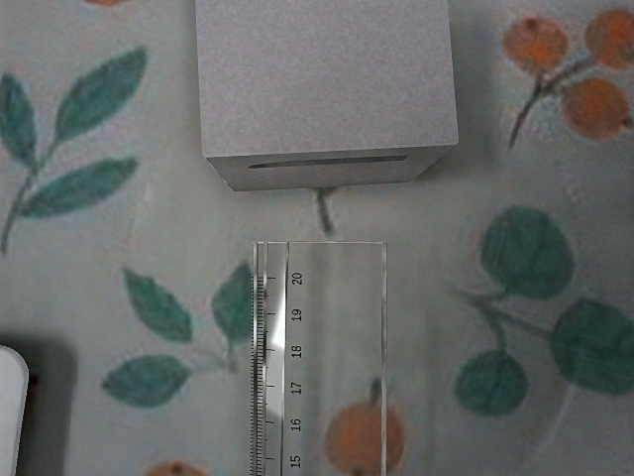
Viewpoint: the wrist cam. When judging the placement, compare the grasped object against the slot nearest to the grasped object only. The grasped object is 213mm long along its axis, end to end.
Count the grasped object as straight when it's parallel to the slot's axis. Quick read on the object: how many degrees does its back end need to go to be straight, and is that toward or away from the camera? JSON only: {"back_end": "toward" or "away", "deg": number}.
{"back_end": "toward", "deg": 3}
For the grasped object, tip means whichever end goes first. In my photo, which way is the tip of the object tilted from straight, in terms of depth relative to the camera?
Toward the camera
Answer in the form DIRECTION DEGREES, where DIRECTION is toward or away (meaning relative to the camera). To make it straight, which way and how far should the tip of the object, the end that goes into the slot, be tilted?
away 3
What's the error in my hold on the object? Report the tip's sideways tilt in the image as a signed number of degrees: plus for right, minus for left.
4°
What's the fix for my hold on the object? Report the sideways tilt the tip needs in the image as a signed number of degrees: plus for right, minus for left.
-4°
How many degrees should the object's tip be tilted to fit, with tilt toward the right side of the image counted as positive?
-4°
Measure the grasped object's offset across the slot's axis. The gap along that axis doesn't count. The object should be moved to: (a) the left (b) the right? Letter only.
b
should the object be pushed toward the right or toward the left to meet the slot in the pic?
toward the right
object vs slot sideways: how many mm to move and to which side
4 mm, right
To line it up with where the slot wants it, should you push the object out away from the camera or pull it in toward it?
Pull in
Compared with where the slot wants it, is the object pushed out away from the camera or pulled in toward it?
Pushed out
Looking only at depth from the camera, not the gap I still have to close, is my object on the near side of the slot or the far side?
It's on the far side.
